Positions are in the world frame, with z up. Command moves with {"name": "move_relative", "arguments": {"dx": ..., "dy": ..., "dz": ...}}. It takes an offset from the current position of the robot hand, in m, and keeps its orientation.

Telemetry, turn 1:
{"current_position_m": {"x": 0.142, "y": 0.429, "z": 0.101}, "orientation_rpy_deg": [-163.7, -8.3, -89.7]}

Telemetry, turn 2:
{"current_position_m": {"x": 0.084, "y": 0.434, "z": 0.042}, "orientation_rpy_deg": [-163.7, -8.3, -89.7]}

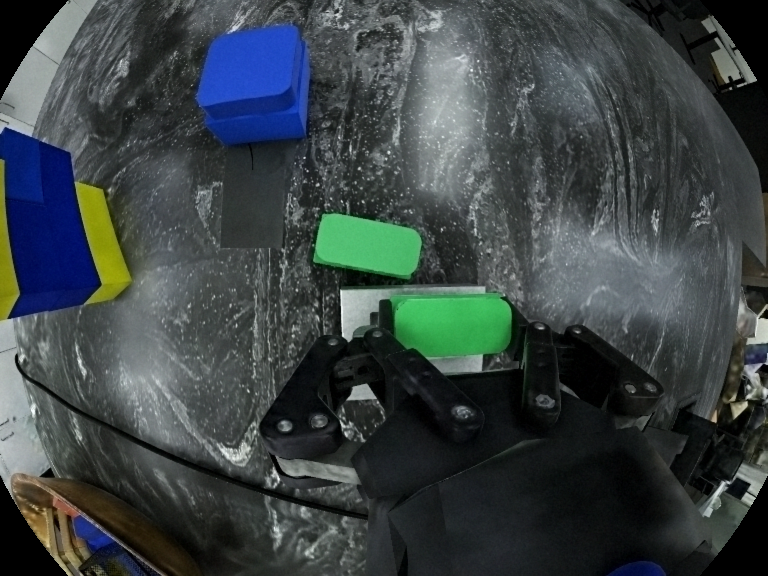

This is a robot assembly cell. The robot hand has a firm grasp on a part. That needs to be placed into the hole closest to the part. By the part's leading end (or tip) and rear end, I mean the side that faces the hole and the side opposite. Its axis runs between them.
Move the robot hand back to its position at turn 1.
{"name": "move_relative", "arguments": {"dx": 0.058, "dy": -0.005, "dz": 0.059}}
